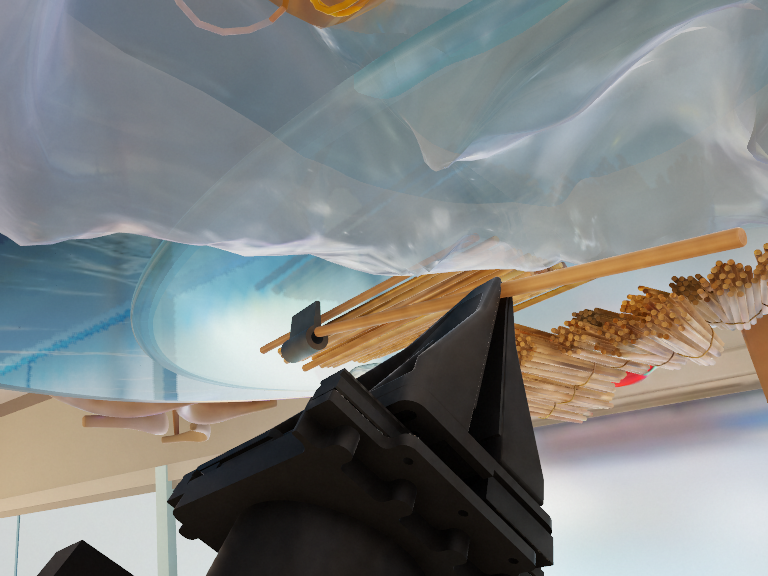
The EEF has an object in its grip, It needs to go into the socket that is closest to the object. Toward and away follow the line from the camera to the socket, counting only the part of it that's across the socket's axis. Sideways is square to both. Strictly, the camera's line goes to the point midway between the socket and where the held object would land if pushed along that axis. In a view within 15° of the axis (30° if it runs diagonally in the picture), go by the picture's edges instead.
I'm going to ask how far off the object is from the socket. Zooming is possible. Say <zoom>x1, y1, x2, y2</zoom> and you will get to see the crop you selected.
<zoom>270, 280, 370, 380</zoom>
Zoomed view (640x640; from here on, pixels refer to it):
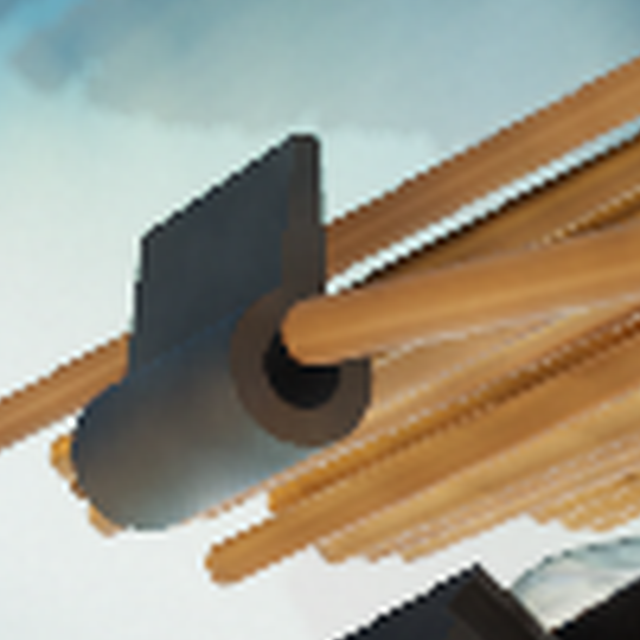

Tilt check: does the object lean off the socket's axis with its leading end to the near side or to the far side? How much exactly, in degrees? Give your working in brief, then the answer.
Leading end at (312, 332)
50 mm back along its center line: (527, 283)
If it were straight, that would be at (569, 186)
The difference has a component of 75.8 px to the near side
At about 8.37 px/mm, that's 75.8 / 8.37 = 9.1 mm
Its tail end leans asin(9.1 / 50) = 10° that way, so its leading end points to the far side
Answer: Far side, 10°
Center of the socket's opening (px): (302, 367)
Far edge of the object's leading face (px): (340, 317)
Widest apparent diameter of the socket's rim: 88 px
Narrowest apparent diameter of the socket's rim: 73 px
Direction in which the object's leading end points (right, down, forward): [-0.51, 0.17, 0.84]
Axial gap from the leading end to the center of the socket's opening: 7.6 mm
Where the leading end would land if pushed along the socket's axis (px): (278, 351)
